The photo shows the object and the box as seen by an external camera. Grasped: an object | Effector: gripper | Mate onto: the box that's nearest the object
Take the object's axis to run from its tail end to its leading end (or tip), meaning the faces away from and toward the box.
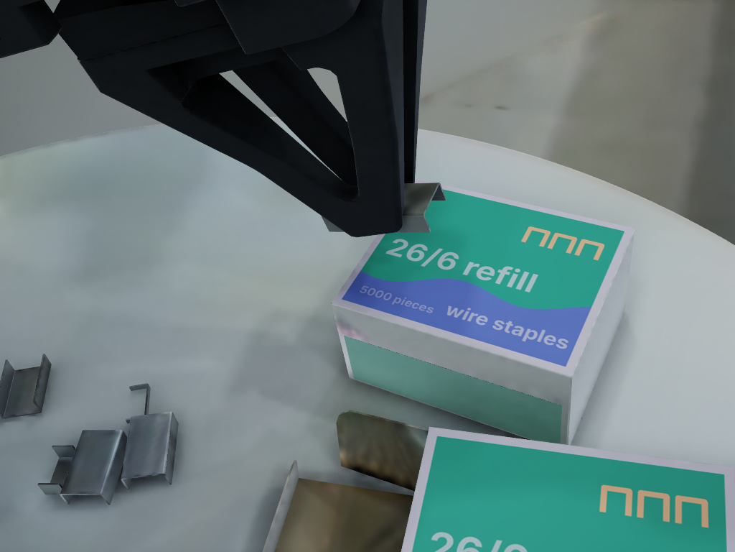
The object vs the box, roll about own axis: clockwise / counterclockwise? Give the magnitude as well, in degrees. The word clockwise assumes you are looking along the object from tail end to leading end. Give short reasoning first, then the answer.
Across its leading end, its midline runs from (338, 215) to (438, 215)
Matched to the box, that would run from (340, 212) to (436, 218)
So it's rolled about 5° counterclockwise
Final answer: Counterclockwise, 5°
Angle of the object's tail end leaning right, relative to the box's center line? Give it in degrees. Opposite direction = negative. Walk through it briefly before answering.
Leading end at (386, 215)
10 mm back along its center line: (373, 186)
If it were straight, that would be at (382, 186)
The difference has a component of 8.9 px left
At about 3.94 px/mm, that's 8.9 / 3.94 = 2.3 mm
Its tail end leans asin(2.3 / 10) = 13° that way, so its leading end points right
Final answer: -13
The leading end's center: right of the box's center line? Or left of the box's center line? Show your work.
Leading end at (386, 215), box at (483, 264)
Gap along the axis ≈ 15.6 mm
Pushed straight on, it lands at (393, 257)
Its miss has a component of 89.3 px left
Scale that way ≈ 3.71 px/mm
Offset = 89.3 / 3.71 = 24.1 mm
Final answer: Left
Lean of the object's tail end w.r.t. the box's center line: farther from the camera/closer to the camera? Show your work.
Leading end at (386, 215)
10 mm back along its center line: (373, 186)
If it were straight, that would be at (382, 186)
The difference has a component of 1.7 px farther from the camera
At about 2.58 px/mm, that's 1.7 / 2.58 = 0.7 mm
Its tail end leans asin(0.7 / 10) = 4° that way, so its leading end points closer to the camera
Final answer: Farther
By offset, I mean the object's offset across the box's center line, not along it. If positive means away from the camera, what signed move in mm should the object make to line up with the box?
-6.4 mm
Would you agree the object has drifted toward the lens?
No
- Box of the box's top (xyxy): [329, 177, 636, 377]
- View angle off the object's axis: 54°
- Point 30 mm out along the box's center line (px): (479, 178)
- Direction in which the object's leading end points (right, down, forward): [0.35, 0.69, 0.63]
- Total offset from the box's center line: 24.9 mm
